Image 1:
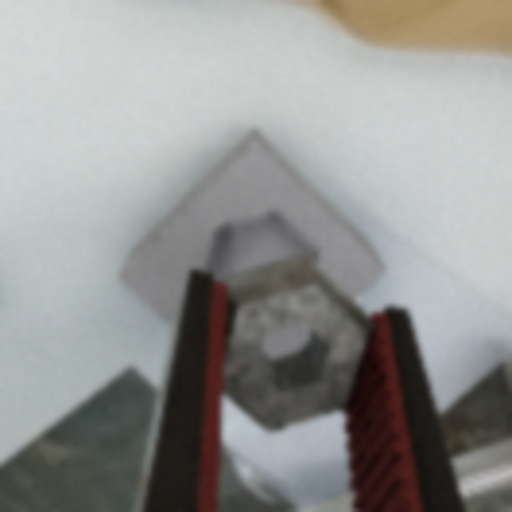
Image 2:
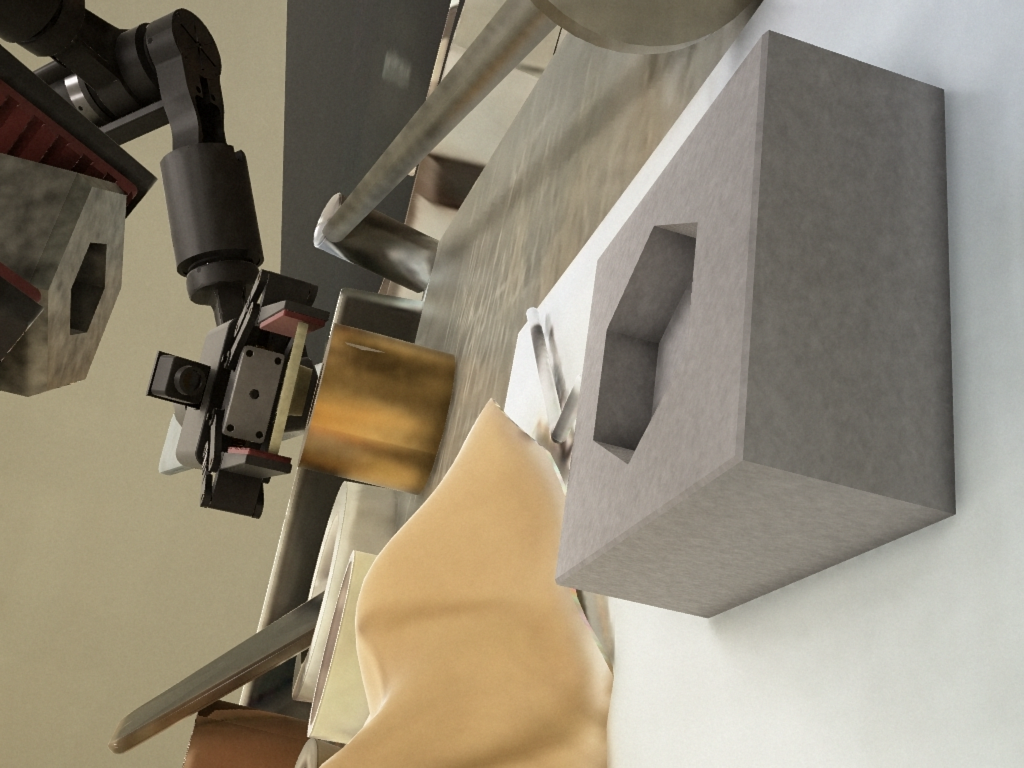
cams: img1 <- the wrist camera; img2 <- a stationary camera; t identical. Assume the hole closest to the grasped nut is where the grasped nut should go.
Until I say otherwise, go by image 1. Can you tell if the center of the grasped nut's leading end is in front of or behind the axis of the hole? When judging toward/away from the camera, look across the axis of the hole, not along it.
in front
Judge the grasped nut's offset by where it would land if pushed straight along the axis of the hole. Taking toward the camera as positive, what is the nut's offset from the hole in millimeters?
14.4 mm
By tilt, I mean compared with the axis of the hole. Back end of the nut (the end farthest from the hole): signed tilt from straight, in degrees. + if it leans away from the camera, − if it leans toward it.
-2°
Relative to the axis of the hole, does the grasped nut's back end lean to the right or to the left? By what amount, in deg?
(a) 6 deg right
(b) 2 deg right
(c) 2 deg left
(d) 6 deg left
a
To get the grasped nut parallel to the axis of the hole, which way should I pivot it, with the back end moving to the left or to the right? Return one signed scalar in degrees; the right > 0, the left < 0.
-6
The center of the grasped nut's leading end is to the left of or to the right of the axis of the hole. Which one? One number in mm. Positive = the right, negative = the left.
+4.0
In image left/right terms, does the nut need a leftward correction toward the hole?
Yes
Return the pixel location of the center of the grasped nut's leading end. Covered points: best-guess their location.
(281, 327)
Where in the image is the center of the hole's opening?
(260, 269)
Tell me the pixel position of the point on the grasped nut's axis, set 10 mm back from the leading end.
(289, 346)
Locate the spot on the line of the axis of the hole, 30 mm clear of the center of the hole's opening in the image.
(263, 305)
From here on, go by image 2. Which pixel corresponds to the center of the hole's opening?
(641, 338)
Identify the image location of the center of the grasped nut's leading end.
(88, 288)
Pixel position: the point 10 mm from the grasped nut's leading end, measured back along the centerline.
(16, 270)
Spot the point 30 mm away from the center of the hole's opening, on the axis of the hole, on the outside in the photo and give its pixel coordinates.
(444, 285)
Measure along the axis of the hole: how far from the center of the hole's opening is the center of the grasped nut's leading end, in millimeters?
77.3 mm
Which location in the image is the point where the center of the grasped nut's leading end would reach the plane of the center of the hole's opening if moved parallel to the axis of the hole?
(605, 421)
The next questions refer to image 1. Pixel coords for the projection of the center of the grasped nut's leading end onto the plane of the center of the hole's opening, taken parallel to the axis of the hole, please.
(268, 225)
